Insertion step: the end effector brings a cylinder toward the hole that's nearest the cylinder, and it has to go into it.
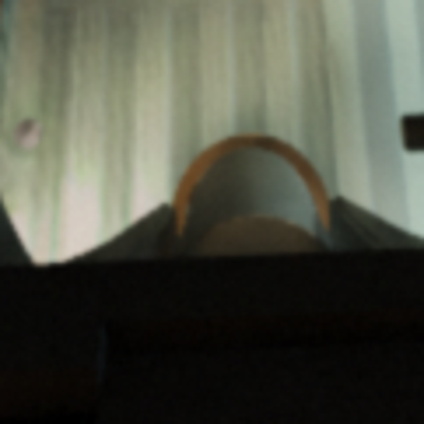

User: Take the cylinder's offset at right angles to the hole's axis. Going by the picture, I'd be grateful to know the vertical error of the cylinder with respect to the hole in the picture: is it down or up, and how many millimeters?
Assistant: Up, 2.5 mm
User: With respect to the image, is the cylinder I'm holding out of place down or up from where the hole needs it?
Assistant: up
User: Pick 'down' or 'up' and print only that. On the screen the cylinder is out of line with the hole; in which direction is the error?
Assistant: up
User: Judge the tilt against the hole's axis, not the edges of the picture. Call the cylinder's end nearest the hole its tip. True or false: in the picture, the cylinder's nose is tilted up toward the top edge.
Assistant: True
